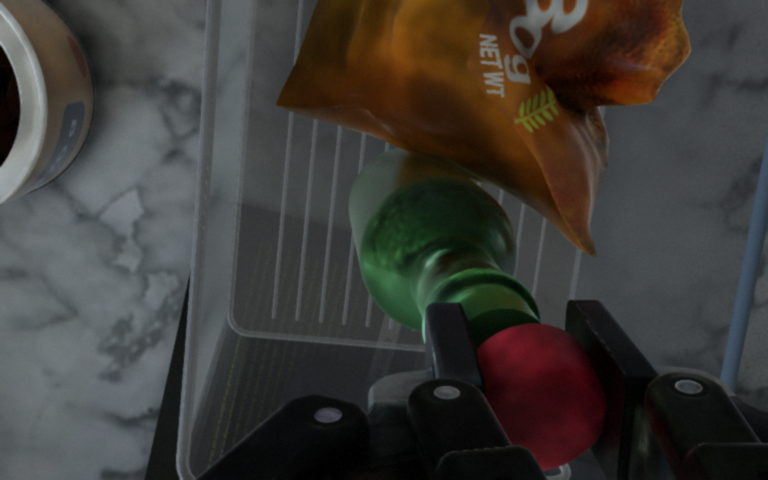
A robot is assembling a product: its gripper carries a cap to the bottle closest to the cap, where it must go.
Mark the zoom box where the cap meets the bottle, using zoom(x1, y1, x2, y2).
zoom(390, 190, 680, 480)
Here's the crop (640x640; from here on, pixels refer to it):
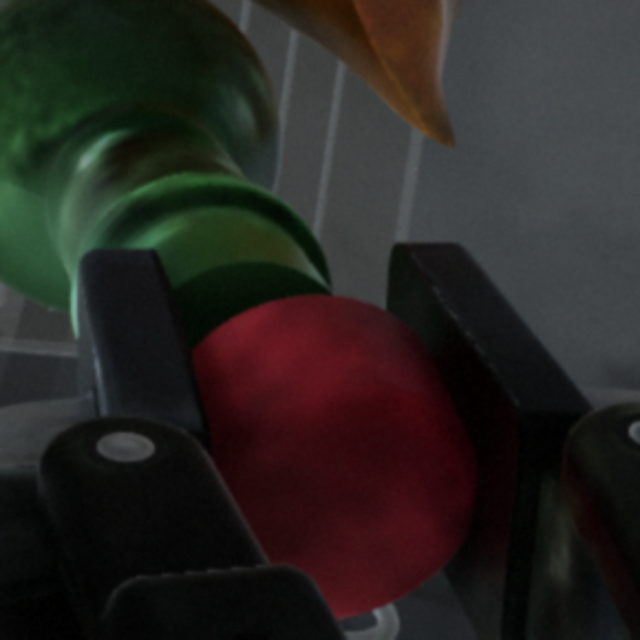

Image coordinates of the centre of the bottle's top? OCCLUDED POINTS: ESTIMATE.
[246, 375]

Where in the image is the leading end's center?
[299, 410]

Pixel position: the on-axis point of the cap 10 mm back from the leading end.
[326, 483]

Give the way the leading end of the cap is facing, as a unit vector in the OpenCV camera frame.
[-0.06, -0.44, 0.89]

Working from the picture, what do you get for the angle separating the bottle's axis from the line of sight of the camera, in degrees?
24.3

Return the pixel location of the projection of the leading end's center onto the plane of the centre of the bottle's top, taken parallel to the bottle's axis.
[287, 391]

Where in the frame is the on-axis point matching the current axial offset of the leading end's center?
[258, 395]

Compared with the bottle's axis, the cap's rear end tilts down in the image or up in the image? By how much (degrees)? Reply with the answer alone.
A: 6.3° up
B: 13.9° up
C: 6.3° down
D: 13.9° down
D

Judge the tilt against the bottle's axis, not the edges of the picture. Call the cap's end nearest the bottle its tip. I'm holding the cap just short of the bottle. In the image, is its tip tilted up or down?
Up

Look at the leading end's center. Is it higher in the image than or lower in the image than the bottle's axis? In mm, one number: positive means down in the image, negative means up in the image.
1.5

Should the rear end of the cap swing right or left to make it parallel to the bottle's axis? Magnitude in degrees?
1.0° right

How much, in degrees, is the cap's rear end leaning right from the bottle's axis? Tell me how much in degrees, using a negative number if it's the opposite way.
-1.0
